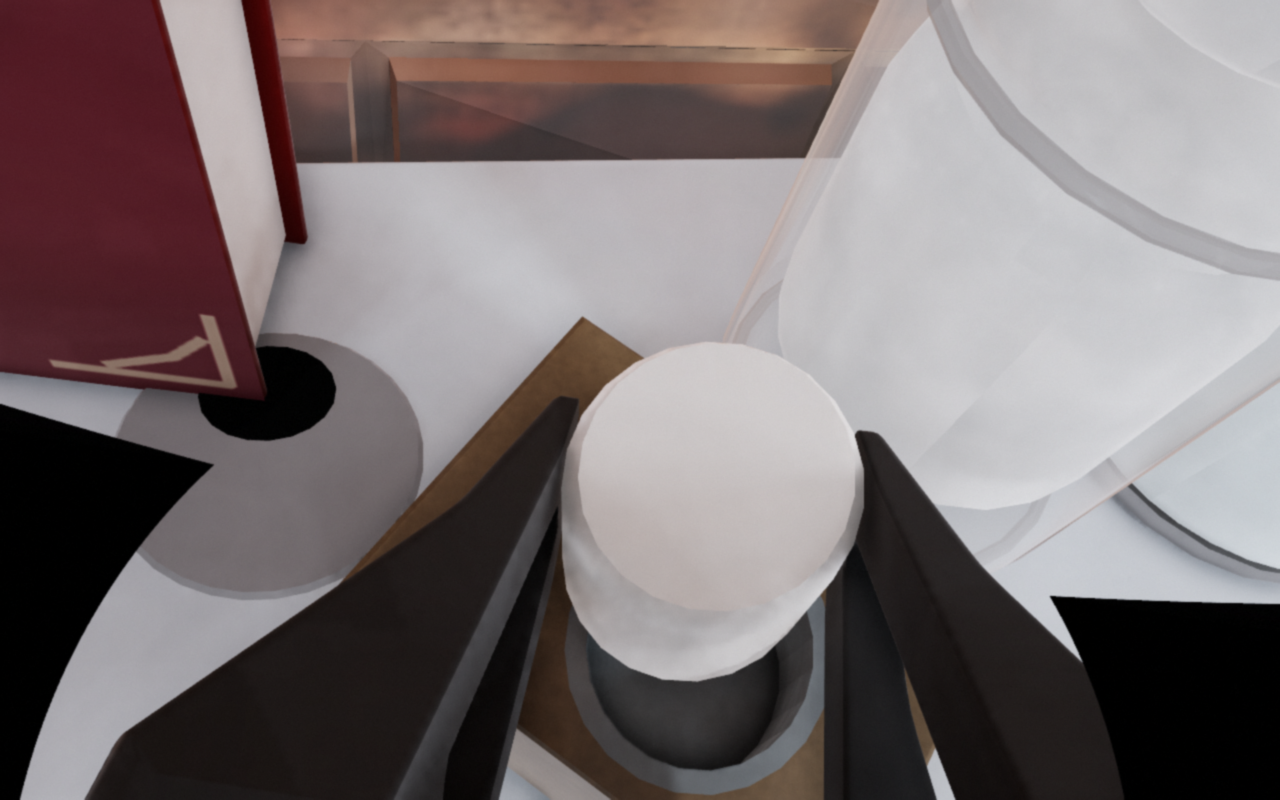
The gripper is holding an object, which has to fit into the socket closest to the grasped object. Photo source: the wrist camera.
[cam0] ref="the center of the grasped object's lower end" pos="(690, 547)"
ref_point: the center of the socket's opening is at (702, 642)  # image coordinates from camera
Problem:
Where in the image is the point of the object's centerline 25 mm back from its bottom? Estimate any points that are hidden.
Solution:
(712, 484)
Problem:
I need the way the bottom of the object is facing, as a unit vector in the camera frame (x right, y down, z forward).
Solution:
[-0.06, 0.44, 0.90]
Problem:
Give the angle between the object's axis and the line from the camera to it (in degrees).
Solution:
18 degrees
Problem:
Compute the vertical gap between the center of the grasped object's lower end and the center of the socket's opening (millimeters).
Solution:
20.3 mm
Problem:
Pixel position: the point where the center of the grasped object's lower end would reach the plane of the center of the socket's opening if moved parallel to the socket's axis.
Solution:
(660, 592)
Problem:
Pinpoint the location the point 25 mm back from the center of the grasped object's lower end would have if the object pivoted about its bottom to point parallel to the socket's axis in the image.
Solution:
(738, 474)
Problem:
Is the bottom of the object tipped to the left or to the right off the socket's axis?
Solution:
Right
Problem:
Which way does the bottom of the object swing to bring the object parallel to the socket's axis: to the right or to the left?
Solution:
Left
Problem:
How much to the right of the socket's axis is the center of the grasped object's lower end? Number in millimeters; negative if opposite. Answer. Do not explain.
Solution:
-6.7
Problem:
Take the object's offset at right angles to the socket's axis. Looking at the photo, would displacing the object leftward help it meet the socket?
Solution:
No
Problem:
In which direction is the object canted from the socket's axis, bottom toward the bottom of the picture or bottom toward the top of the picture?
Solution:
Up
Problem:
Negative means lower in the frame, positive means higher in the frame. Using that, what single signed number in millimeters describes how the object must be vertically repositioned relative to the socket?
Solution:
-7.8 mm
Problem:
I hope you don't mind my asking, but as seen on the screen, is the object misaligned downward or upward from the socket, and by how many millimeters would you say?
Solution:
Upward, 7.8 mm
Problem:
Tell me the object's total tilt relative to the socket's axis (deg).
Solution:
8 degrees
